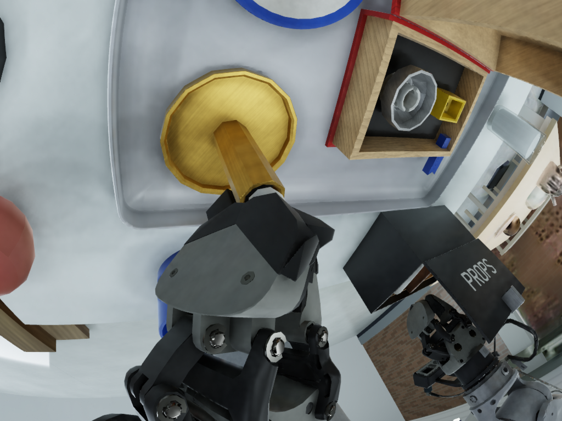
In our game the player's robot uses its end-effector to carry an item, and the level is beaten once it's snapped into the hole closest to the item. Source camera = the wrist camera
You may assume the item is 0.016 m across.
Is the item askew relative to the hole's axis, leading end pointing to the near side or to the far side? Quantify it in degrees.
2 degrees to the near side
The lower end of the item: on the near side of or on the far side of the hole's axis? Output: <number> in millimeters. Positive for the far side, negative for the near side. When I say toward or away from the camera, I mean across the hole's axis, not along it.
-4.4
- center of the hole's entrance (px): (262,200)
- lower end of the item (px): (263,198)
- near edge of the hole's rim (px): (256,188)
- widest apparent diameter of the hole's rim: 39 px
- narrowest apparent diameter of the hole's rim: 27 px
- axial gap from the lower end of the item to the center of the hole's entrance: 3.2 mm
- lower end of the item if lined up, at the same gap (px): (265,205)
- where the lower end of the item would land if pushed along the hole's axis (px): (261,194)
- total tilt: 3 degrees
